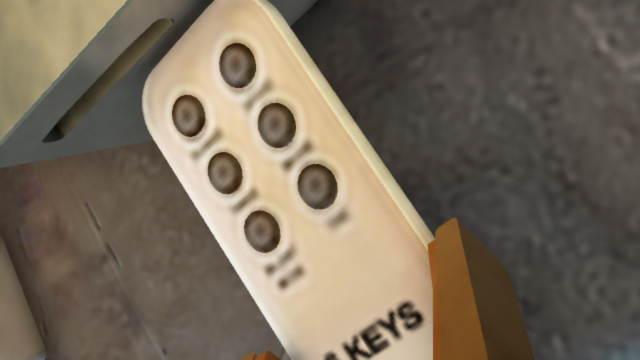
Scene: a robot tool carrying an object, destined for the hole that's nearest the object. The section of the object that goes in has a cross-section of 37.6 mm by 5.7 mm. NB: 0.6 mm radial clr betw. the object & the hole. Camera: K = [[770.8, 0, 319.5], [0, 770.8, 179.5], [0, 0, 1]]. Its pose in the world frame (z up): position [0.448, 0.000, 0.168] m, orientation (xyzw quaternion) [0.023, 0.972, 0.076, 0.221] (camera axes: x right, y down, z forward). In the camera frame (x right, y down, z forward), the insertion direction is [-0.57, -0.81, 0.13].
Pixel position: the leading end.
[185, 37]
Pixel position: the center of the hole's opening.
[104, 83]
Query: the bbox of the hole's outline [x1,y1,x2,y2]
[42, 18, 173, 142]
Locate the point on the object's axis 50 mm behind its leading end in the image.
[331, 258]
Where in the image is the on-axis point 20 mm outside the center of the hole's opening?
[160, 168]
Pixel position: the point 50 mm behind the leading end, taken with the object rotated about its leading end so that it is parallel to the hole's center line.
[336, 255]
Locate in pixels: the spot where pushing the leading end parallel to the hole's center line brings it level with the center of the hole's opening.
[178, 26]
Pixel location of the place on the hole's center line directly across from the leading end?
[111, 94]
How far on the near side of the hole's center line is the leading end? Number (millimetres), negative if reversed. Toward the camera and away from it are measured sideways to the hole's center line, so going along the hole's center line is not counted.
4.3
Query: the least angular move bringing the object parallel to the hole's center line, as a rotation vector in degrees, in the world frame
[-2, -1, 0]
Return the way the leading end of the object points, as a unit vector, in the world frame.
[0.55, -0.83, -0.04]
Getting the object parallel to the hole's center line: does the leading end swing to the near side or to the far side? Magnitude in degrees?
Near side, 1.7°
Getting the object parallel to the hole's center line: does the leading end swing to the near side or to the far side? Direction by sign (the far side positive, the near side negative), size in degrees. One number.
-1.7
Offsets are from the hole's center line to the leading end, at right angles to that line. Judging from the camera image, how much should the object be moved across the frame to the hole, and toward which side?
17.8 mm toward the left
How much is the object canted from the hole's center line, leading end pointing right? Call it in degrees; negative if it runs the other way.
1.2
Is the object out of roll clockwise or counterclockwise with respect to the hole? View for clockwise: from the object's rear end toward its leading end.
Counterclockwise
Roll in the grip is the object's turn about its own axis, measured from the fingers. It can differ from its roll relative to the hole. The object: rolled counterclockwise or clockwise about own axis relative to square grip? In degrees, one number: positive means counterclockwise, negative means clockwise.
6.6
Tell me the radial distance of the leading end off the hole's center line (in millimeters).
18.3 mm
